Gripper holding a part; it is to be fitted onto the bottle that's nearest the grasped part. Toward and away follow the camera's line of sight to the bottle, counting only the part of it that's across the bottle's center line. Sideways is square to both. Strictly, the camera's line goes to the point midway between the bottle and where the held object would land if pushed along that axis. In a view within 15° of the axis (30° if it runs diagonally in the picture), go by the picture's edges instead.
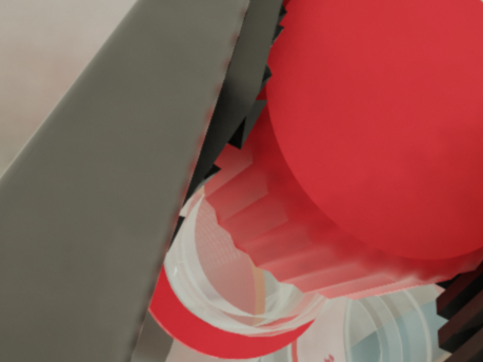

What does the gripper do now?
Shift the part 5.6 mm toward the bottom of the picture and 2.8 mm further from the camera. Then slide it straight on.
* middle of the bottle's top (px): [273, 235]
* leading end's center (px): [333, 151]
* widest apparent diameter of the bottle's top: 185 px
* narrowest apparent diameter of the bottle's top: 170 px
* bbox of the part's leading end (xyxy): [188, 14, 457, 301]
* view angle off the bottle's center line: 23°
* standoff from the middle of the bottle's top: 30.3 mm
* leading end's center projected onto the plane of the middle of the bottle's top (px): [238, 207]
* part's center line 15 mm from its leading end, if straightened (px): [407, 107]
